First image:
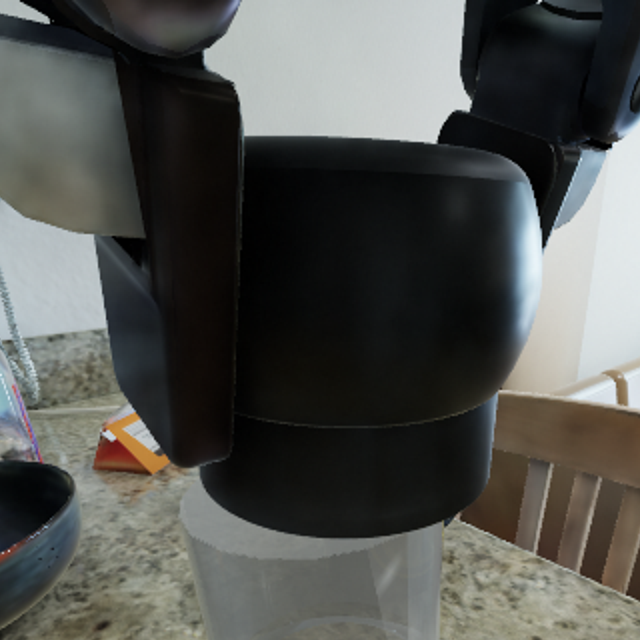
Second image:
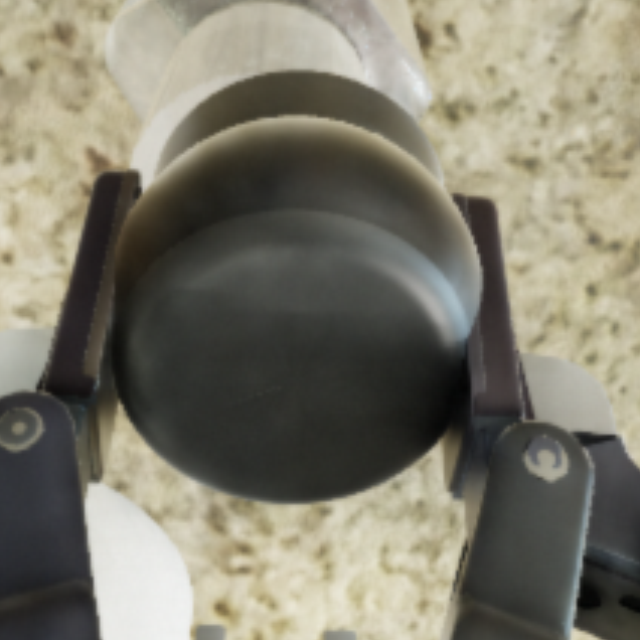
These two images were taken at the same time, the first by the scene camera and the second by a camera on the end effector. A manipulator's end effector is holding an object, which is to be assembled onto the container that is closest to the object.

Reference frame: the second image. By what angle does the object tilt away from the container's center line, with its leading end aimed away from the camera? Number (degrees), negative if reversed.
-5

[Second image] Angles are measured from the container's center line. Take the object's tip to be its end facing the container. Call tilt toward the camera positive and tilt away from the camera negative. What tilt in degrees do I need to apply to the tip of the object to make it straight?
-5°

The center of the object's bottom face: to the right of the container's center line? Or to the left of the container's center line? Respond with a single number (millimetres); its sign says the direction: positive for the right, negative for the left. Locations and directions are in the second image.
7.3

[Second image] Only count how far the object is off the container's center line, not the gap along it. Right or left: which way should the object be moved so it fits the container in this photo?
left

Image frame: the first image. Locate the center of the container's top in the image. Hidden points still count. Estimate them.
[314, 486]

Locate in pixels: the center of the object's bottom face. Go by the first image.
[347, 457]

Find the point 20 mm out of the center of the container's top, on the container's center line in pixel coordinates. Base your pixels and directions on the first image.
[302, 363]

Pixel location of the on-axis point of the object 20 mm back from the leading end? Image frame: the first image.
[347, 338]

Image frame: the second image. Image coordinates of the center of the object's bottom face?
[299, 201]

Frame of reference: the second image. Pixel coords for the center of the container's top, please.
[255, 192]

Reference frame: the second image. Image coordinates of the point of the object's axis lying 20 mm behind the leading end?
[296, 273]

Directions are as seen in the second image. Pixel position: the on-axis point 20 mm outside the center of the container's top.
[248, 251]

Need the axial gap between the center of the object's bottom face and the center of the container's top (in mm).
2.8 mm

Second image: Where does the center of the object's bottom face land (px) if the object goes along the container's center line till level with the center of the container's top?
[299, 193]

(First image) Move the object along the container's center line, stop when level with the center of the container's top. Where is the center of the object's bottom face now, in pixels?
[348, 472]

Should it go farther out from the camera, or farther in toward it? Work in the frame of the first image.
Farther in toward the camera, 4.3 mm.
